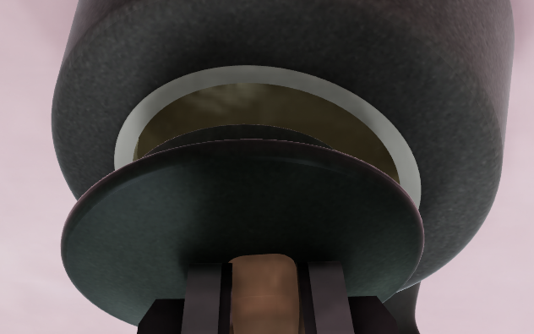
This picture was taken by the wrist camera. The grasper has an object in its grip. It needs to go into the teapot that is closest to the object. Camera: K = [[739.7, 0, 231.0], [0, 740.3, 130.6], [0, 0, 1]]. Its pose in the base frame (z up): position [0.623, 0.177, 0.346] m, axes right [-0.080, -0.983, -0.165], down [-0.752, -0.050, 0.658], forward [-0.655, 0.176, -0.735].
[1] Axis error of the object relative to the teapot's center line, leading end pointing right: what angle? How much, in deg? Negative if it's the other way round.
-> -12

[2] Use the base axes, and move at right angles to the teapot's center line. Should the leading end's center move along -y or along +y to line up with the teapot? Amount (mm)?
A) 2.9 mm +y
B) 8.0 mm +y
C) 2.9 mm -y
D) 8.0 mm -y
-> C

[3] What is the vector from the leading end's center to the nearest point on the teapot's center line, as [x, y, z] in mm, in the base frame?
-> [-4.6, -2.9, 0.0]

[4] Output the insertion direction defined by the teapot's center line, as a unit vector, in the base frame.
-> [0.00, 0.00, -1.00]

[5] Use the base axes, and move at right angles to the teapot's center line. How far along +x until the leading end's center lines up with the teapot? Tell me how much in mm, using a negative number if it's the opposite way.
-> -4.6

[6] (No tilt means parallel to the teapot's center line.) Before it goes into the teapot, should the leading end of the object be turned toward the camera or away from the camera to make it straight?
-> away

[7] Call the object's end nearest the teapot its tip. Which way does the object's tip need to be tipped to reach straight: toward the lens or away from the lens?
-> Away from the lens, by 7°.

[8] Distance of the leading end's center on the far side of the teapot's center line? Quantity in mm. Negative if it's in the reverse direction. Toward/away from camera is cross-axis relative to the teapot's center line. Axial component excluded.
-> -3.9

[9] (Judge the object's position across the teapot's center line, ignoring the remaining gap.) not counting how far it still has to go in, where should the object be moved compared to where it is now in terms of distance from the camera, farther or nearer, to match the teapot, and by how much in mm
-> farther, 3.9 mm

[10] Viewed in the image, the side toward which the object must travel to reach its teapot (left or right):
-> Right

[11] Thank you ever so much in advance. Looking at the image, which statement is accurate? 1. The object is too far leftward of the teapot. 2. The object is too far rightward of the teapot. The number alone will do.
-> 1

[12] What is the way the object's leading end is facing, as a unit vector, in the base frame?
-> [0.15, 0.18, -0.97]
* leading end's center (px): (240, 200)
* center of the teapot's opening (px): (263, 190)
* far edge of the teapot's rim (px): (245, 271)
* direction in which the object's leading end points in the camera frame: [-0.02, -0.76, 0.65]
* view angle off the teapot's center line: 47°
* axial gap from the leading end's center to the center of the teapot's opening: 7.2 mm
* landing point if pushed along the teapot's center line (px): (246, 172)
